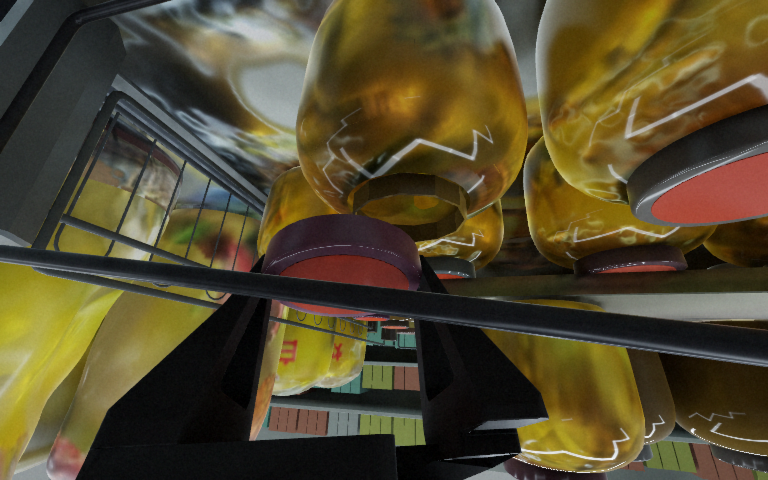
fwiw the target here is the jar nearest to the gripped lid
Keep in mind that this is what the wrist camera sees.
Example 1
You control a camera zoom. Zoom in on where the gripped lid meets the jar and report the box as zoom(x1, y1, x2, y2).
zoom(90, 30, 540, 480)
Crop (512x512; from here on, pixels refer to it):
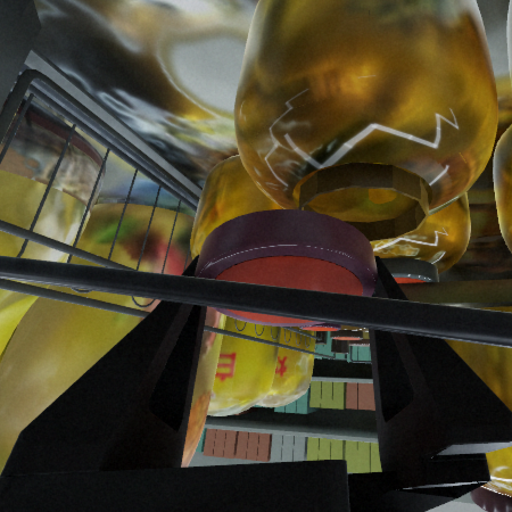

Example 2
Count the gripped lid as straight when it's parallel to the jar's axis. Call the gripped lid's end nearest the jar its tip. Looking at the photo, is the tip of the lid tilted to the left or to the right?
To the left.

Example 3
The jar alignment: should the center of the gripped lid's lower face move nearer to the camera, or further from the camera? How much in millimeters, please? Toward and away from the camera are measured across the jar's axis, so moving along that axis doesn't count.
Further, 7.6 mm

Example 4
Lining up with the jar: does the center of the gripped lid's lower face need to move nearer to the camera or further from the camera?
Further

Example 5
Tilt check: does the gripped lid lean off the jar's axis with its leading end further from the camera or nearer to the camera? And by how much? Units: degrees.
Further, 14 deg

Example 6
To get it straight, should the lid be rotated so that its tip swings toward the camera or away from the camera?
Toward the camera
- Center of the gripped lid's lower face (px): (290, 263)
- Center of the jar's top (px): (362, 219)
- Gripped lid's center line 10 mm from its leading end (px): (289, 284)
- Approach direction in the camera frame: [0.03, -0.93, 0.37]
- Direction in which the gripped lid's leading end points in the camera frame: [-0.05, -0.81, 0.58]
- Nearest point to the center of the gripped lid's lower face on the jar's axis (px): (362, 271)
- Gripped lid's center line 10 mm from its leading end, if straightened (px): (288, 286)
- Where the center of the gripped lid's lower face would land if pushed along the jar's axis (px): (295, 208)
